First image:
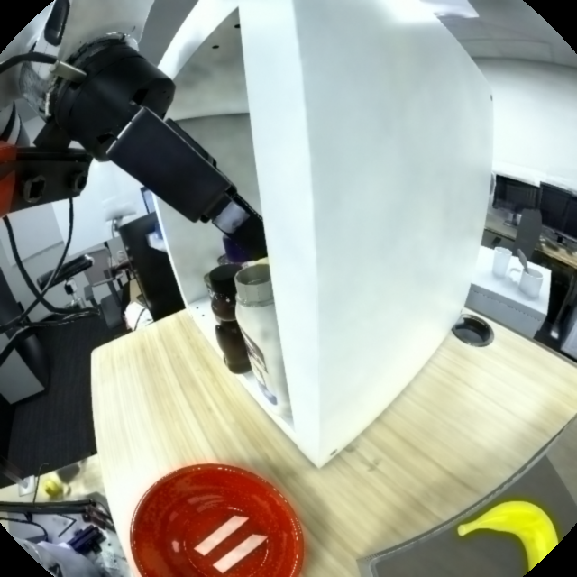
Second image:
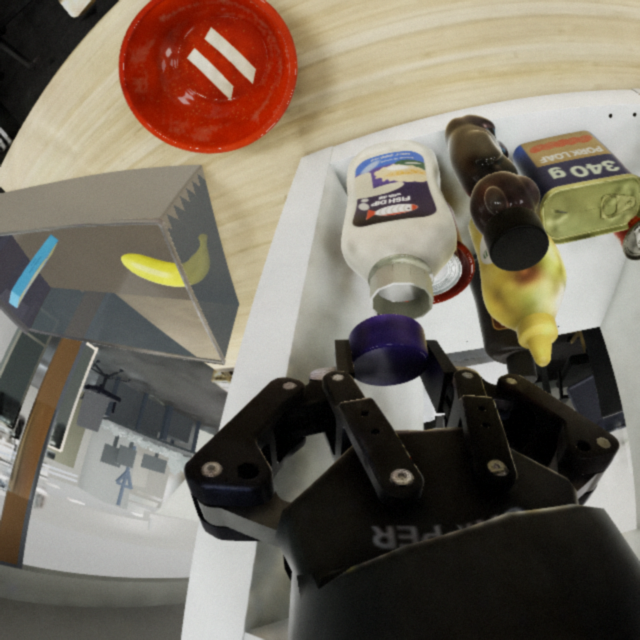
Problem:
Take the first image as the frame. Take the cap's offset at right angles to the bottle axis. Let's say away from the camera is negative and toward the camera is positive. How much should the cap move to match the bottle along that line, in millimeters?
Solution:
-9 mm
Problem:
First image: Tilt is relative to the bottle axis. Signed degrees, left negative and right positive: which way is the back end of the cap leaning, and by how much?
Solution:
-5°
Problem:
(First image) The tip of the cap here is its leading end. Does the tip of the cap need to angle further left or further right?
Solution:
Further left
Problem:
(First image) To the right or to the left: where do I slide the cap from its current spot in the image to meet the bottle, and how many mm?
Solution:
To the left, 2 mm
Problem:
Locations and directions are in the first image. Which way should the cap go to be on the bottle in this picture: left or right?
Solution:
left
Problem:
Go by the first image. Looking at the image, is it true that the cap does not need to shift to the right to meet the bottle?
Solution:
Yes
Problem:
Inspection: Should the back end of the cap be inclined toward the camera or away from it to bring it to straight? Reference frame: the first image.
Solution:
The back end should be inclined 5° toward the camera.
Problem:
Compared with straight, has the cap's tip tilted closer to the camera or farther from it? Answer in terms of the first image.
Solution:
Closer to the camera.
